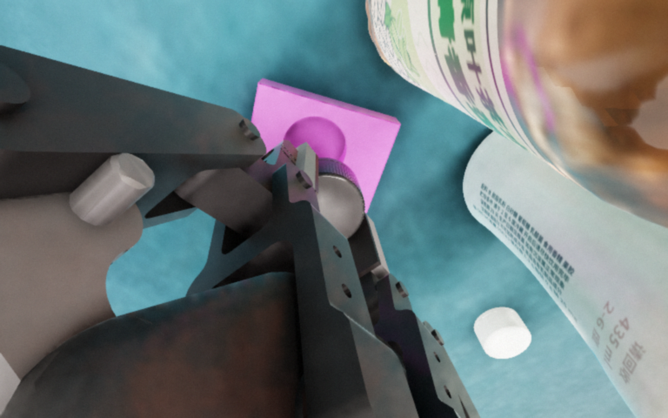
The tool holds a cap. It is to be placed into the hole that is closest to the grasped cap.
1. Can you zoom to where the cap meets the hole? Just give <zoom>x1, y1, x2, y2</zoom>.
<zoom>200, 70, 410, 280</zoom>
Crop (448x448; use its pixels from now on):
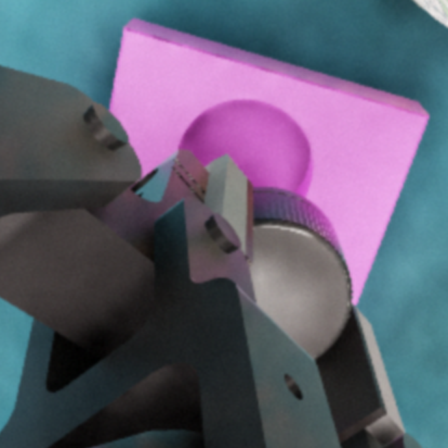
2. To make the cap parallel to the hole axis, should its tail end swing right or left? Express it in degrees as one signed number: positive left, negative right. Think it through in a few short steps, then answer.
Leading end at (262,262)
10 mm back along its center line: (264,284)
If it were straight, that would be at (262,286)
The difference has a component of 1.6 px right
At about 5.67 px/mm, that's 1.6 / 5.67 = 0.3 mm
Its tail end leans asin(0.3 / 10) = 2° that way, so its leading end points left
Answer: 2
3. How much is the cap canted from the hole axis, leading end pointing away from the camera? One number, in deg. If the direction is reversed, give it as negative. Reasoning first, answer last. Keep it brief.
Leading end at (262,262)
10 mm back along its center line: (264,284)
If it were straight, that would be at (262,286)
The difference has a component of 1.8 px closer to the camera
At about 4.99 px/mm, that's 1.8 / 4.99 = 0.4 mm
Its tail end leans asin(0.4 / 10) = 2° that way, so its leading end points farther from the camera
Answer: 2
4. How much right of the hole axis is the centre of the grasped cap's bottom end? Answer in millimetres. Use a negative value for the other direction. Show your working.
Leading end at (262,262), hole at (245,167)
Gap along the axis ≈ 36.2 mm
Pushed straight in, it lands at (260,193)
Its miss has a component of 15.5 px right
Scale that way ≈ 4.36 px/mm
Offset = 15.5 / 4.36 = 3.6 mm
Answer: 3.6
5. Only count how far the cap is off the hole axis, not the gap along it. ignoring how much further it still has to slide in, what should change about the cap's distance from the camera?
make it closer
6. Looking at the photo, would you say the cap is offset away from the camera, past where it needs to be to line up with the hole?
Yes
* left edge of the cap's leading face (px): (182,262)
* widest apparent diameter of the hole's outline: 137 px
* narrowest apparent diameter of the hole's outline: 130 px
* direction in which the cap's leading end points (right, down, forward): [-0.07, -0.45, 0.89]
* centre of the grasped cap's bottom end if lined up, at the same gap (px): (243,231)
